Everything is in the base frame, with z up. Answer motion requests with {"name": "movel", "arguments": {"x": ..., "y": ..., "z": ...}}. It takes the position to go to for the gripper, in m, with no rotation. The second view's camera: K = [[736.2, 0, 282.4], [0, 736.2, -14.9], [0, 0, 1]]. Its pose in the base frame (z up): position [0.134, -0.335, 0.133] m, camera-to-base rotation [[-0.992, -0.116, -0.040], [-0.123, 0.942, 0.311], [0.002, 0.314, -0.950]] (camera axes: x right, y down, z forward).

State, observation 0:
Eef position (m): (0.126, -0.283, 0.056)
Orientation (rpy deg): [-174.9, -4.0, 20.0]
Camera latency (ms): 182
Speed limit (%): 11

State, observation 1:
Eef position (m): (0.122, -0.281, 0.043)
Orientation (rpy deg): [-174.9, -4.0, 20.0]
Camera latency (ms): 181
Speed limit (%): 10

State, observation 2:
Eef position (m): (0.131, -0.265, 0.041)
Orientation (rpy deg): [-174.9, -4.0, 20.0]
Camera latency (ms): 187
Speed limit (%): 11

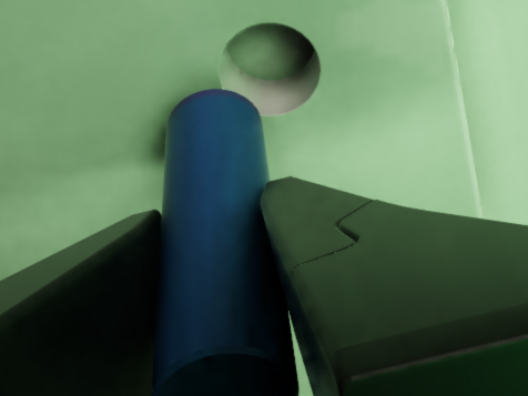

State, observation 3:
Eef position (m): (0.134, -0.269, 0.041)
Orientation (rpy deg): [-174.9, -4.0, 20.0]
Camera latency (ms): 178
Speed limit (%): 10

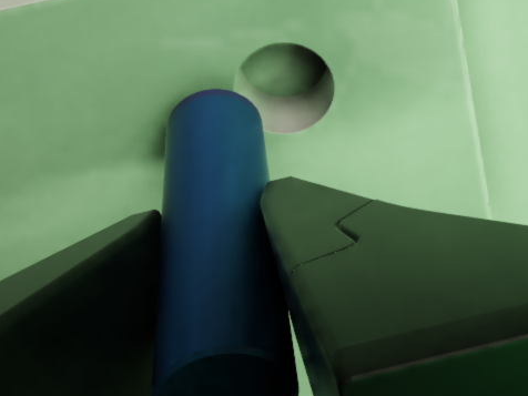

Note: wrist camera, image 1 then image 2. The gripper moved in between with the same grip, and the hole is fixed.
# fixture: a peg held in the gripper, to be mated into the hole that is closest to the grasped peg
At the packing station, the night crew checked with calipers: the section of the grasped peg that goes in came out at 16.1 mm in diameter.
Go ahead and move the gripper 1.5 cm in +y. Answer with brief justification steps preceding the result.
Now at (0.134, -0.269, 0.041)
Move by (0.000, 0.015, 0.000)
x: 0.134 + 0.000 = 0.134
y: -0.269 + 0.015 = -0.254
z: 0.041 + 0.000 = 0.041
Final answer: {"name": "movel", "arguments": {"x": 0.134, "y": -0.254, "z": 0.041}}

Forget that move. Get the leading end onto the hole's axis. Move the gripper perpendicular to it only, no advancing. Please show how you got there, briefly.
Now at (0.134, -0.269, 0.041)
Move by (-0.011, -0.007, 0.000)
x: 0.134 - 0.011 = 0.123
y: -0.269 - 0.007 = -0.276
z: 0.041 + 0.000 = 0.041
Final answer: {"name": "movel", "arguments": {"x": 0.123, "y": -0.276, "z": 0.041}}
